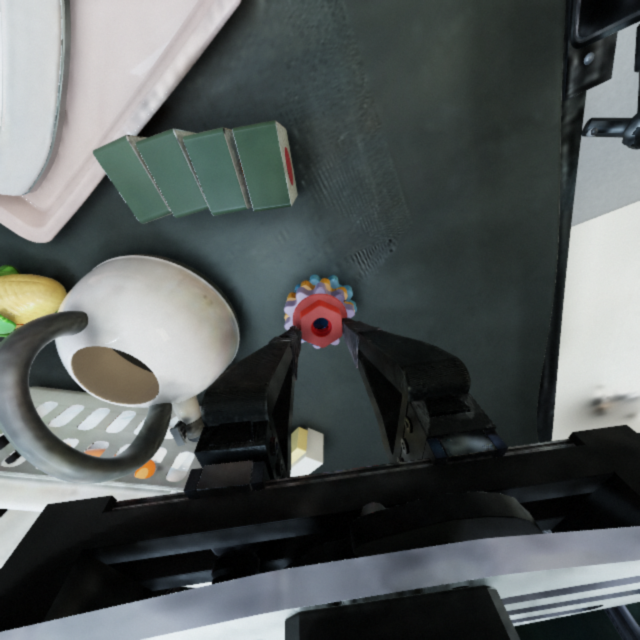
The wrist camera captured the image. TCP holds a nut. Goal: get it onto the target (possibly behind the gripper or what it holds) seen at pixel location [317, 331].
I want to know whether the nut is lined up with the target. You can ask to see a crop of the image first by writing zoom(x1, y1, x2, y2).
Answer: zoom(230, 240, 360, 370)
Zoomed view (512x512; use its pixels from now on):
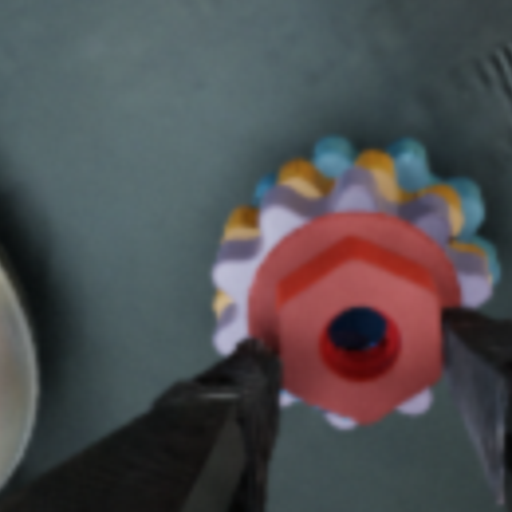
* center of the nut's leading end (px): (354, 312)
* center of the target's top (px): (345, 360)
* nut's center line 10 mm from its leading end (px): (359, 337)
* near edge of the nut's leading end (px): (357, 208)
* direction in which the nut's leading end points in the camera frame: [-0.07, -0.38, 0.92]
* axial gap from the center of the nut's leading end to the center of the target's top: 5.7 mm

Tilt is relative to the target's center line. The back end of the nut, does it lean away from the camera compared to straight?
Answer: No

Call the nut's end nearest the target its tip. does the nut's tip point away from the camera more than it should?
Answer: yes

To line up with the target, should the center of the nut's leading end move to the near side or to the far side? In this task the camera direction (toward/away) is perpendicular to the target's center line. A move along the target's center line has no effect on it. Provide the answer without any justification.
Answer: far side

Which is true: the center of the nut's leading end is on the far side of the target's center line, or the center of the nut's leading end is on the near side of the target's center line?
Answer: near side

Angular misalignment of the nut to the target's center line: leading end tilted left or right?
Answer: left

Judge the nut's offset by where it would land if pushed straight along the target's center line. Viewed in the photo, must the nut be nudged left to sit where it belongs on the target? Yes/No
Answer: Yes

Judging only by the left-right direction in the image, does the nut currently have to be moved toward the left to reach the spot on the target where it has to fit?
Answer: Yes
